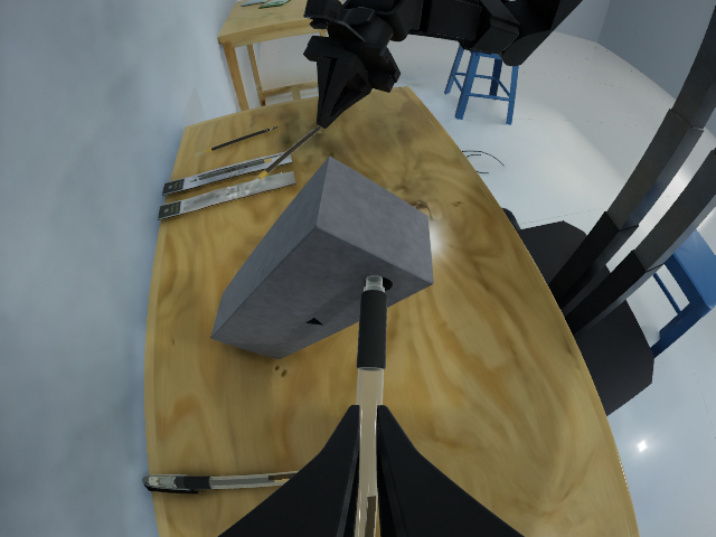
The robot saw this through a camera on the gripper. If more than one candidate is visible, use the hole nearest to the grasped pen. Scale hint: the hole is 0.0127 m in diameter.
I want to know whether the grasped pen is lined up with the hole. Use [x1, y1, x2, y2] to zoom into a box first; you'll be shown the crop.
[320, 230, 480, 390]
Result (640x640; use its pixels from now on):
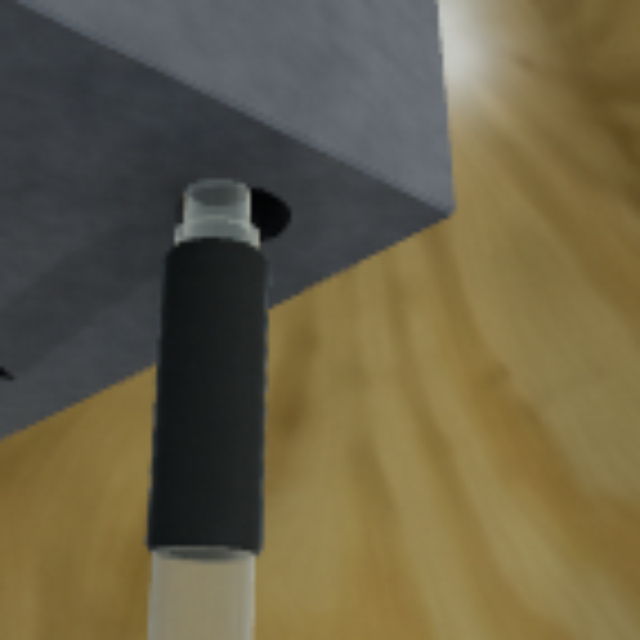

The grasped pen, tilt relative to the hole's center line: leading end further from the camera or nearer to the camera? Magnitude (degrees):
7° nearer

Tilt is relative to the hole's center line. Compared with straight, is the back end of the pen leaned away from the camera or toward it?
Away from the camera
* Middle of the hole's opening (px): (232, 216)
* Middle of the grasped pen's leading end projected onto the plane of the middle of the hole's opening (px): (218, 179)
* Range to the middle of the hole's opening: 14.0 cm
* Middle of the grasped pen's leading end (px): (218, 192)
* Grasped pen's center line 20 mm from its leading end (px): (211, 380)
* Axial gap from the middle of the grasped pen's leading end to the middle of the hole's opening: 0.2 cm
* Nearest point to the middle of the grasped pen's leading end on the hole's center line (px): (232, 229)
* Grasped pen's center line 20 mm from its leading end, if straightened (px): (211, 372)

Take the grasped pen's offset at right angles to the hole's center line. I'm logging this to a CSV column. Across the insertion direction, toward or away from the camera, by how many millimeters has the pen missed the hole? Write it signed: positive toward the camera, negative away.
7

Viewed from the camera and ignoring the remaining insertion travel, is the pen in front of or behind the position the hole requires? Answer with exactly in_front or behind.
in_front
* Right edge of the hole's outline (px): (291, 218)
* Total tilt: 7°
